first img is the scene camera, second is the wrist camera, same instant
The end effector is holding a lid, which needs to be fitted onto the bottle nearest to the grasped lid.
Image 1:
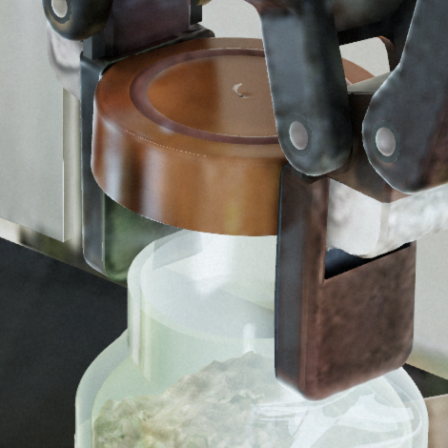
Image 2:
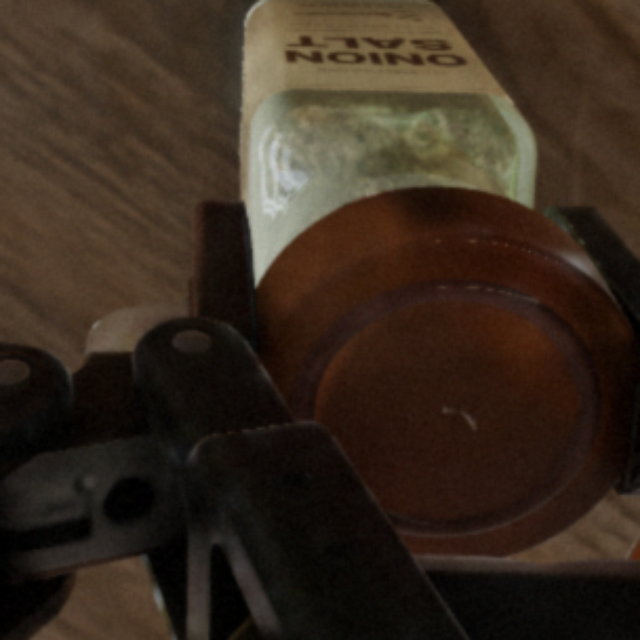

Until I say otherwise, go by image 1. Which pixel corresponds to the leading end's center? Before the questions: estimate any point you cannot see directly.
(240, 169)
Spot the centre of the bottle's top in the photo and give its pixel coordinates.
(253, 279)
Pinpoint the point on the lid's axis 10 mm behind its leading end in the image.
(244, 108)
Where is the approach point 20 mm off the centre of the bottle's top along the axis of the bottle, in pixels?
(256, 164)
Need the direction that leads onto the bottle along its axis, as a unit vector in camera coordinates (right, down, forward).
[-0.03, 0.88, 0.48]
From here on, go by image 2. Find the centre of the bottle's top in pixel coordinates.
(407, 303)
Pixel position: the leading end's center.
(425, 354)
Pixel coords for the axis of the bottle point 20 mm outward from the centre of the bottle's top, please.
(430, 378)
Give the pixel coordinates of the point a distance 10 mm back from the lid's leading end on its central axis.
(441, 402)
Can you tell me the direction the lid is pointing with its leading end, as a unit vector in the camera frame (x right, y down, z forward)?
[0.03, -0.37, 0.93]
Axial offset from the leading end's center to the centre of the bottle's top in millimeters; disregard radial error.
20.6 mm
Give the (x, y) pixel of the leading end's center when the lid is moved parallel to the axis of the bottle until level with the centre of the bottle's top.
(402, 279)
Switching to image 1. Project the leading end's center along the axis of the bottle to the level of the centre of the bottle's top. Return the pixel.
(238, 289)
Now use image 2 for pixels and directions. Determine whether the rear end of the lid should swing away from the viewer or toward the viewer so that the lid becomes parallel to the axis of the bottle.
toward
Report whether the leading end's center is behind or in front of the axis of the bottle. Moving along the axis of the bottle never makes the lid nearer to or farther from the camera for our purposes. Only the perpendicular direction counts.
in front
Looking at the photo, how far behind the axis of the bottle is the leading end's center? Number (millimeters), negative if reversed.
-3.7
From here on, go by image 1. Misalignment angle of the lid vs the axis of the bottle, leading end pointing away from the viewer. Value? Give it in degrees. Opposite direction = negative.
-4
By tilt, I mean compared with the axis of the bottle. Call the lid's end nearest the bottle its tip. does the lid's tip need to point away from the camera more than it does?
yes
